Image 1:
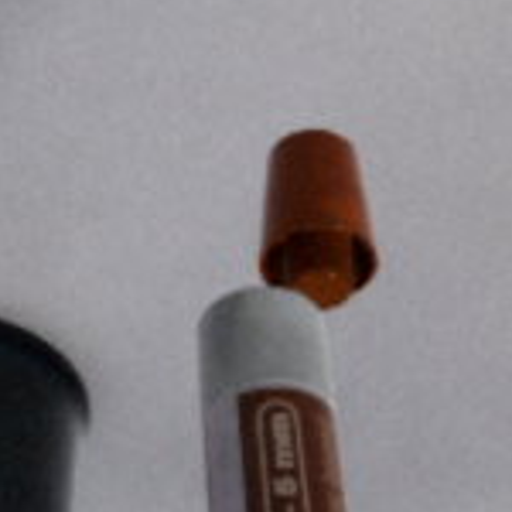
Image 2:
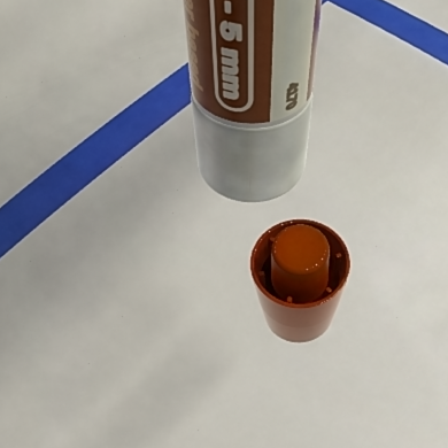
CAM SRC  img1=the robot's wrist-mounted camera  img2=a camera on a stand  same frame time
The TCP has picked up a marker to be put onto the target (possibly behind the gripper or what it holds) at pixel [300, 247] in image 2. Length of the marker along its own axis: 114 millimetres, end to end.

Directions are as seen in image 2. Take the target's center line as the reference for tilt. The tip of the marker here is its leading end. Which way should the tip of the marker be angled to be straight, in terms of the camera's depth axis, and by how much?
Away from the camera, 3°
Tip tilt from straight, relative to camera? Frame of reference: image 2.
3° toward the camera.
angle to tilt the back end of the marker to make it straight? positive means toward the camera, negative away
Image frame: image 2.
+3°
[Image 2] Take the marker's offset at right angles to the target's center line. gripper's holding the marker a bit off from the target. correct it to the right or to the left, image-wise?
to the right
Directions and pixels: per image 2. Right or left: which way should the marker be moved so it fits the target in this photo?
right
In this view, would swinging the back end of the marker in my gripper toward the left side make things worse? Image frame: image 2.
No
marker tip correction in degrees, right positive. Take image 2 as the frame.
4
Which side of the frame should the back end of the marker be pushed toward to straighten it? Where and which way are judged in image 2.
Left
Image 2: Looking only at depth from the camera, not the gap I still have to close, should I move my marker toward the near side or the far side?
Toward the near side.
